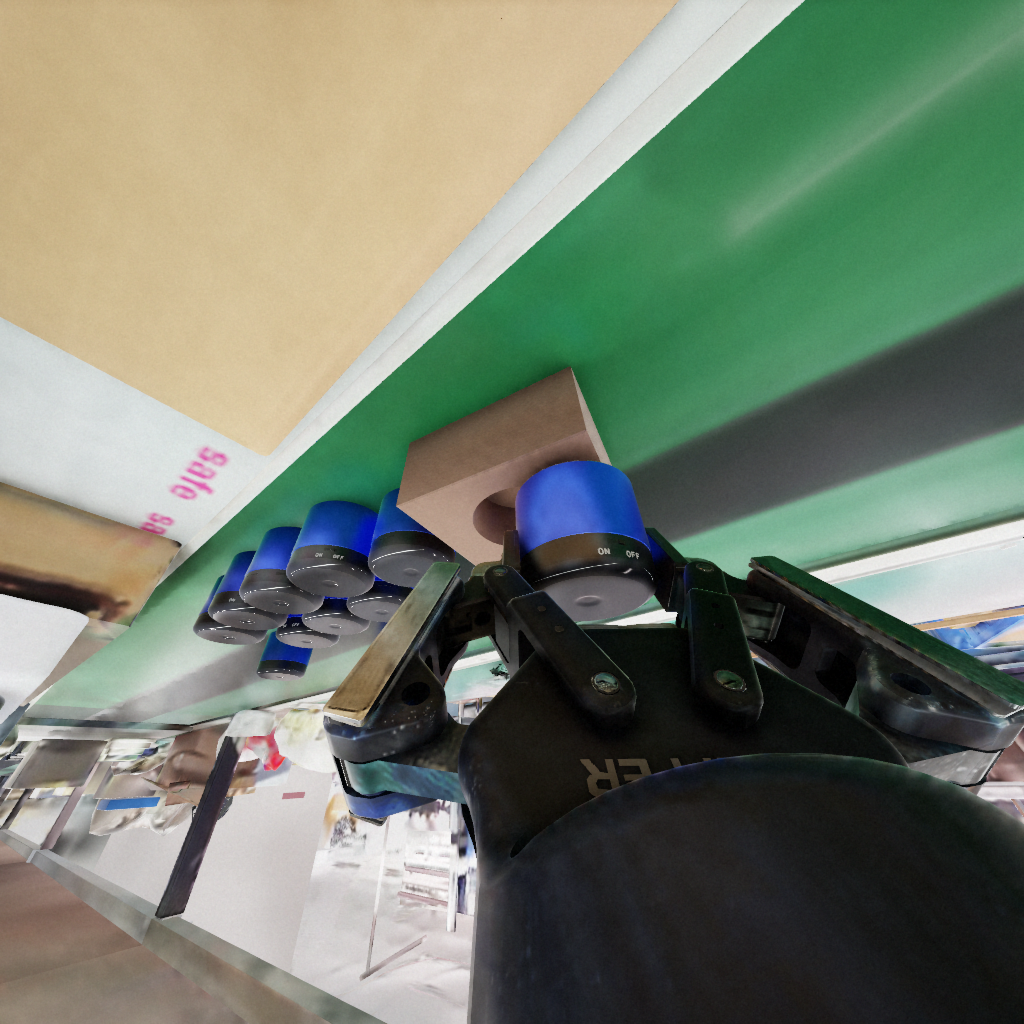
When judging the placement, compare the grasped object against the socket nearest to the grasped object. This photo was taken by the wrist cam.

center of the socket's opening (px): [524, 520]
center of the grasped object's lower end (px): [572, 501]
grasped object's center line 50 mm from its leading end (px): [587, 592]
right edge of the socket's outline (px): [577, 514]
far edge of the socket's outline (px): [530, 546]
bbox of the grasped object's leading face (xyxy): [515, 459, 632, 532]
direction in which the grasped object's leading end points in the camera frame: [-0.01, -0.80, 0.60]
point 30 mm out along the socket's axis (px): [527, 566]
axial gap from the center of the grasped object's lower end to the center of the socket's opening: 5.6 mm
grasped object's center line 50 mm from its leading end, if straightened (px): [589, 592]
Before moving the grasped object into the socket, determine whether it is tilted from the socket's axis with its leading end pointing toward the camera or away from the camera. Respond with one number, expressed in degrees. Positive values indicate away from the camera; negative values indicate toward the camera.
0
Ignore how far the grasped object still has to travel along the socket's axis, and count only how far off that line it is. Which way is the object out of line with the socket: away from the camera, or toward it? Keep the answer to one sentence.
It is out of line toward the camera.
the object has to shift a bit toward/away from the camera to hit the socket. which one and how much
away, 19.9 mm
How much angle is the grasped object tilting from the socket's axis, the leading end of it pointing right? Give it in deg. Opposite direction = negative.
1
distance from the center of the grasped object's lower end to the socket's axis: 33.6 mm
